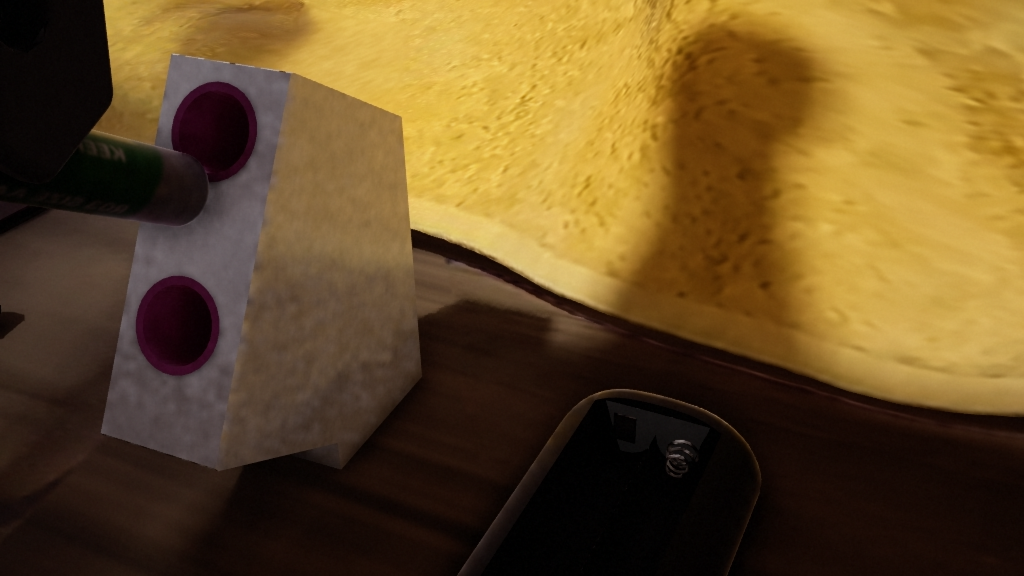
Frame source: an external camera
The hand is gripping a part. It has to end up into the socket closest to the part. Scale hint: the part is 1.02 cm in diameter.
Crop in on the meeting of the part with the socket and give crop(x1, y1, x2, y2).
crop(0, 0, 350, 350)
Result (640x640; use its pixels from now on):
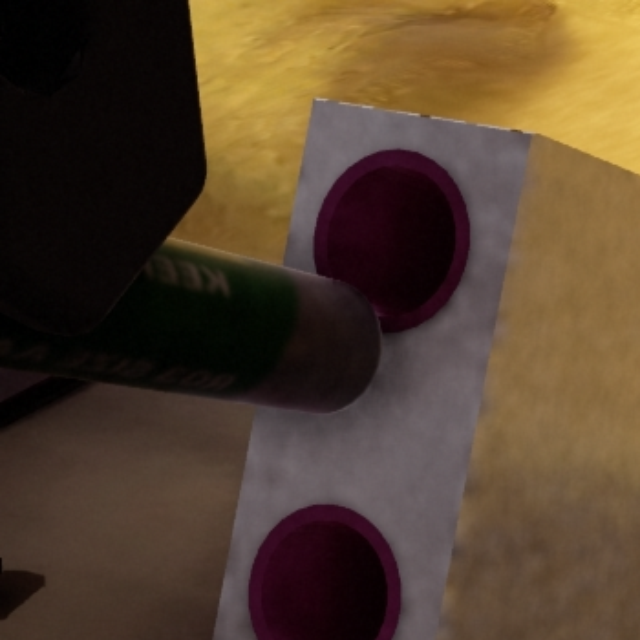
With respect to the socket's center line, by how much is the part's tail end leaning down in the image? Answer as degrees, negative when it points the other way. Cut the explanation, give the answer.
-1
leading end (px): [329, 348]
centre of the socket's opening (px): [390, 241]
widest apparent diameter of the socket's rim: 152 px
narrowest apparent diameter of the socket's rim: 127 px
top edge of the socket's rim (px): [405, 166]
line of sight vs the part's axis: 37°
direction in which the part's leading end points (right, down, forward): [0.33, 0.04, 0.94]
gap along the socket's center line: 0.53 cm
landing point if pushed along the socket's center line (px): [371, 355]
